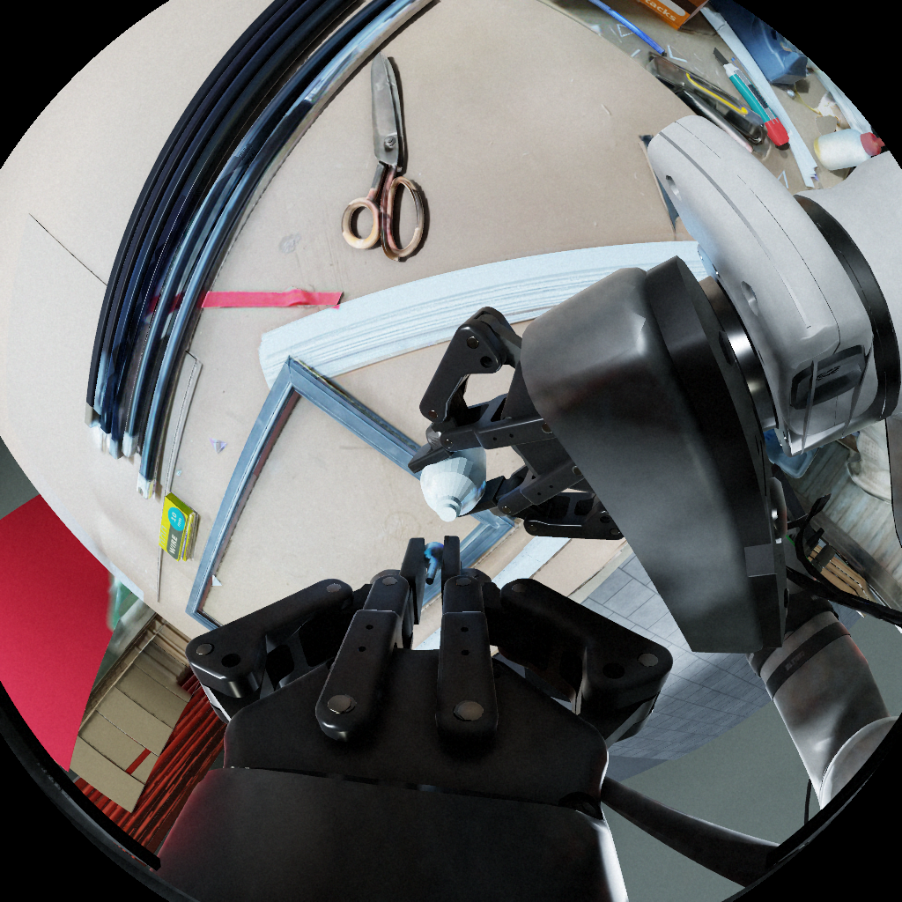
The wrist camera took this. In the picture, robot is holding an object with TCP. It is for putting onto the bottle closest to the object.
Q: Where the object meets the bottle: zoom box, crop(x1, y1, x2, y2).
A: crop(370, 480, 520, 630)
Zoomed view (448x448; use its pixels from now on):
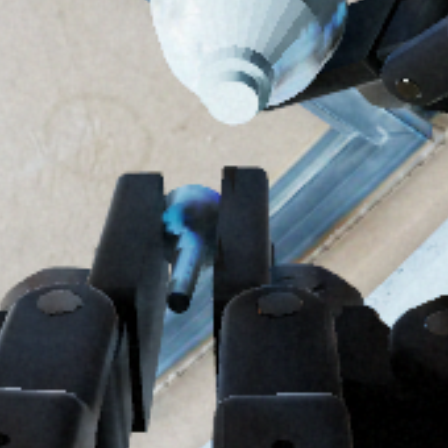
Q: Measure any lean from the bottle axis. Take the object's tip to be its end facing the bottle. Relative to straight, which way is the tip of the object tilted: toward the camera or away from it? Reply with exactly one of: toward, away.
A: away
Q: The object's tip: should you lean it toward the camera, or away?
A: toward
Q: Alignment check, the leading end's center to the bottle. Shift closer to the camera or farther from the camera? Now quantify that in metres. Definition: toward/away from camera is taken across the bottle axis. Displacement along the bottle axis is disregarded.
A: closer, 0.005 m
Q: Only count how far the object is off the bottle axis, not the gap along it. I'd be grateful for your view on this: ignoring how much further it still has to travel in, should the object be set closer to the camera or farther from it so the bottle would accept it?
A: closer
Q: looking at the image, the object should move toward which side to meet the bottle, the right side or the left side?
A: the right side
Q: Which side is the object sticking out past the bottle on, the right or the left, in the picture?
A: left
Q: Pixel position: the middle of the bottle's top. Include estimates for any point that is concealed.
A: [232, 103]
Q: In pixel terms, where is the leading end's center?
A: [194, 224]
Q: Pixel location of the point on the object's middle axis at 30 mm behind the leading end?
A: [175, 295]
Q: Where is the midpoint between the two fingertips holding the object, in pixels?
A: [195, 230]
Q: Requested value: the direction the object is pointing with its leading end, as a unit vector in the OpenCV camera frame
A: [0.04, -0.02, 1.00]
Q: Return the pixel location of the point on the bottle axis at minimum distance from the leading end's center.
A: [220, 204]
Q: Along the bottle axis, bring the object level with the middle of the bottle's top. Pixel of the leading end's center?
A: [210, 122]
